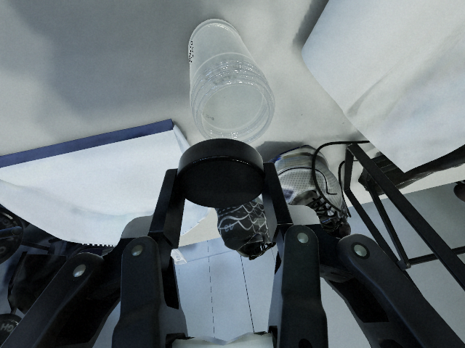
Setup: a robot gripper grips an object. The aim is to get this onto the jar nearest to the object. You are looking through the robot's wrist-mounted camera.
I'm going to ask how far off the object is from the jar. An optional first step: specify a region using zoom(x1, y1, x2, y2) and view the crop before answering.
zoom(90, 50, 310, 270)
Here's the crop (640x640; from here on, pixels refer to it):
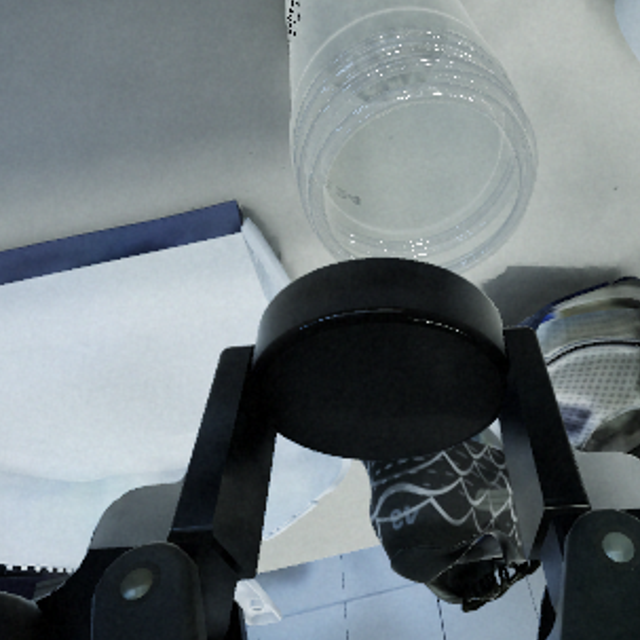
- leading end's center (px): [382, 349]
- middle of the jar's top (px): [424, 204]
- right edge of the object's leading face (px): [503, 334]
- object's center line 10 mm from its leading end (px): [383, 389]
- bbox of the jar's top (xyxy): [307, 85, 537, 288]
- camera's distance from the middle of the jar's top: 10.0 cm
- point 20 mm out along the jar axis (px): [446, 277]
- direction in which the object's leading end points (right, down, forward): [-0.05, -0.79, 0.62]
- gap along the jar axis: 13.3 mm
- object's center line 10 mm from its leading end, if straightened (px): [389, 389]
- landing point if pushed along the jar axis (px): [374, 304]

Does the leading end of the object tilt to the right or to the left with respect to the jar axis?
right

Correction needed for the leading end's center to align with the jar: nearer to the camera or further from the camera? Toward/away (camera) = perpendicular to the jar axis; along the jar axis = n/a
nearer

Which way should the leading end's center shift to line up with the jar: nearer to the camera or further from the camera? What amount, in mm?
nearer, 22.8 mm

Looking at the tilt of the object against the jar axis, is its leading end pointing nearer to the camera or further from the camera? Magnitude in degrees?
further, 1°

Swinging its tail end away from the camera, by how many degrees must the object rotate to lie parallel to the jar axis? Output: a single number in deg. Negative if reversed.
1

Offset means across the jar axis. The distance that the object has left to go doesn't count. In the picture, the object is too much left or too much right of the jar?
Too much left
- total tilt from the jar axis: 7°
